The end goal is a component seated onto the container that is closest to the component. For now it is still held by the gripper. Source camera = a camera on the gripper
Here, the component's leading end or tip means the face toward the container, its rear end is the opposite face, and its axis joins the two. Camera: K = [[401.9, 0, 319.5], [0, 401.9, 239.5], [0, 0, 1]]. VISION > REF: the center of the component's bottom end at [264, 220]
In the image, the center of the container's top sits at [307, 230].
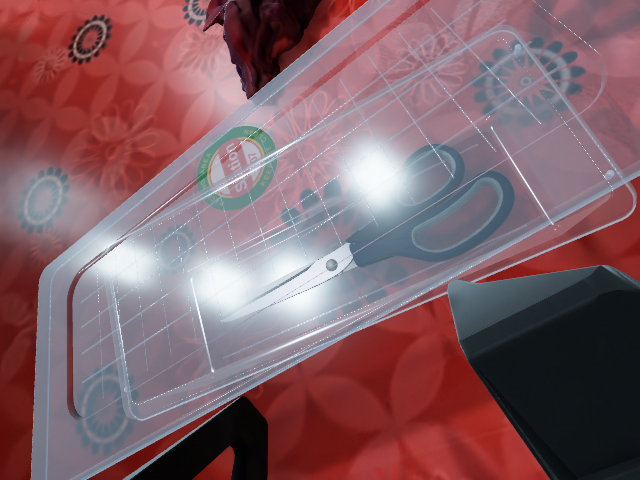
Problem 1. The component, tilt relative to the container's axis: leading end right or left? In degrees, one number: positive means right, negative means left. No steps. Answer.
+10
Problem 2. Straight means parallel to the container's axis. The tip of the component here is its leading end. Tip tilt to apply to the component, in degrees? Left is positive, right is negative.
+10°
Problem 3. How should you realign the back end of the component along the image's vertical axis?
Tilt it down
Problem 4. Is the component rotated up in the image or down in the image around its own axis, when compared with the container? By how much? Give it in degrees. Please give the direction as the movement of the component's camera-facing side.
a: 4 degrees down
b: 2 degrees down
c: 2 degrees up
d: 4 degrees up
d
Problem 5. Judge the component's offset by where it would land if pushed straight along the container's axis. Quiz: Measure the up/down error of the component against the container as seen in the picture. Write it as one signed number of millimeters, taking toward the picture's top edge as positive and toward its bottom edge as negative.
-11 mm
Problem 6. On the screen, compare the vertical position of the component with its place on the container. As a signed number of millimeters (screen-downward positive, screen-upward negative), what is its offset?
+11 mm
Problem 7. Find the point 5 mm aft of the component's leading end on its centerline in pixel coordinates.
[256, 215]
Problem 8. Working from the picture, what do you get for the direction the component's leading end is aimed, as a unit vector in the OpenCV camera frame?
[0.50, 0.32, 0.81]
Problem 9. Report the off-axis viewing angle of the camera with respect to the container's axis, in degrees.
27 degrees
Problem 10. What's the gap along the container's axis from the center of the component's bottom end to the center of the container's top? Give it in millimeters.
55 mm
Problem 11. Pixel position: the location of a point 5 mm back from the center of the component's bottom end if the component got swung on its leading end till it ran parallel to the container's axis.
[257, 216]
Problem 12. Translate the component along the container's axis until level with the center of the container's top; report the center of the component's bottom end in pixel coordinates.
[313, 250]
